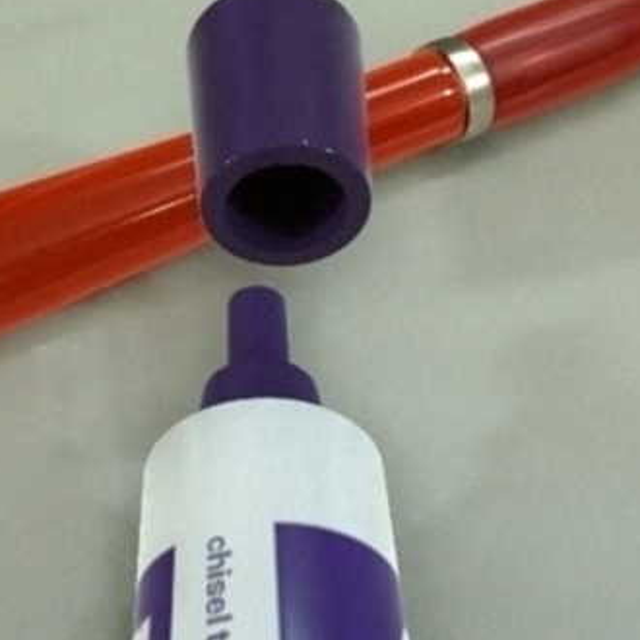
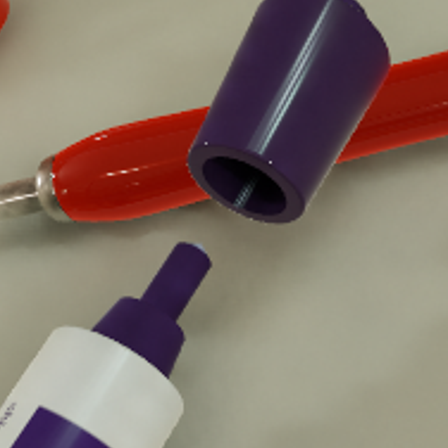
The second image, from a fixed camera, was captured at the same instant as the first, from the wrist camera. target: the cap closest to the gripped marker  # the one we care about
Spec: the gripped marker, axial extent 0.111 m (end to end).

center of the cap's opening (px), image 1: (285, 210)
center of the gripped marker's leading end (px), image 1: (255, 291)
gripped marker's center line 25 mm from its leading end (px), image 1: (266, 548)
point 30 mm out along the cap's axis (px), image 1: (309, 514)
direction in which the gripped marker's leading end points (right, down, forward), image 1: [-0.01, -0.61, 0.79]
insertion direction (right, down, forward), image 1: [-0.02, -0.69, 0.73]
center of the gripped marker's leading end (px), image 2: (201, 243)
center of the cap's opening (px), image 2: (244, 186)
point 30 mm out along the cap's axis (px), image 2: (126, 403)
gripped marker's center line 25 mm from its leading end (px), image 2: (90, 415)
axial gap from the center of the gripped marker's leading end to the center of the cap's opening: 7.8 mm
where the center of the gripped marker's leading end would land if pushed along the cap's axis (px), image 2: (228, 192)
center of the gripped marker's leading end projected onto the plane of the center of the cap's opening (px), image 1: (253, 227)
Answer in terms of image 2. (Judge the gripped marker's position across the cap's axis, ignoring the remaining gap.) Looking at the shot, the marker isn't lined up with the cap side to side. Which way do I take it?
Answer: Right
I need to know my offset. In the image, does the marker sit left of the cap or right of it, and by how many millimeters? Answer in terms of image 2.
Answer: Left of it, 1.3 mm
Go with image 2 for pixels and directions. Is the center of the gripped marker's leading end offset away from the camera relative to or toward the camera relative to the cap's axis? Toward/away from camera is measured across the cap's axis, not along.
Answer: away
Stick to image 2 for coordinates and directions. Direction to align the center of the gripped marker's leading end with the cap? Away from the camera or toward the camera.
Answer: toward
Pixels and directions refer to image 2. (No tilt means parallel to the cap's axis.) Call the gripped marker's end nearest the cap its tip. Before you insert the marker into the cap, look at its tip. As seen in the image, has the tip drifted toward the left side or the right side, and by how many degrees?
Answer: The right side, 4 degrees
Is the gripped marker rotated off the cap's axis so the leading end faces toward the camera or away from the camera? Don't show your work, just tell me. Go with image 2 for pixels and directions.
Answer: away
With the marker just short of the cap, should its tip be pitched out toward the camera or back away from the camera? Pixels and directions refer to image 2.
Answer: Out toward the camera
